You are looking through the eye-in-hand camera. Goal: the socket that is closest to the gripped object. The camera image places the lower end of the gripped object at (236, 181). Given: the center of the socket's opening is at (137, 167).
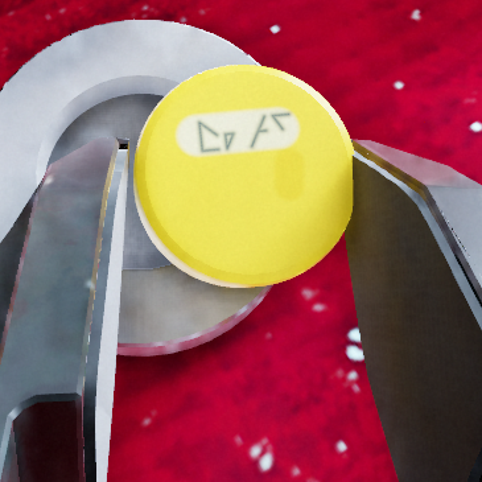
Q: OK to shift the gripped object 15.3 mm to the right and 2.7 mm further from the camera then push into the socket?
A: Not yet. That move goes the wrong way. Tilt the gripped object's upper end 3° to the left and 10° further from the camera, pivoting on its bottom. Shift the gripped object 15.3 mm to the left and 2.7 mm further from the camera. Then guide it straight in.
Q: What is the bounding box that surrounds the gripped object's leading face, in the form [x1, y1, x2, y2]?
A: [134, 82, 339, 286]
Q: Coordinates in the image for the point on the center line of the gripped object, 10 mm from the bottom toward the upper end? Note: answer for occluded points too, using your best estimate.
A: (245, 172)
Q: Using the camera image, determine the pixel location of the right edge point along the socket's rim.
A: (240, 170)
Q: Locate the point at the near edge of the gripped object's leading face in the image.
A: (234, 287)
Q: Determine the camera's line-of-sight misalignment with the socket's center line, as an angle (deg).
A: 19°
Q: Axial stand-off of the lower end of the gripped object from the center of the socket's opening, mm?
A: 2.9 mm
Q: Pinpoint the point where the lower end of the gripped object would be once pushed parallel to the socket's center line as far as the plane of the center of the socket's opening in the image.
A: (235, 187)
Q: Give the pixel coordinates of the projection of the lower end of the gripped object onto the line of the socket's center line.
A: (137, 161)
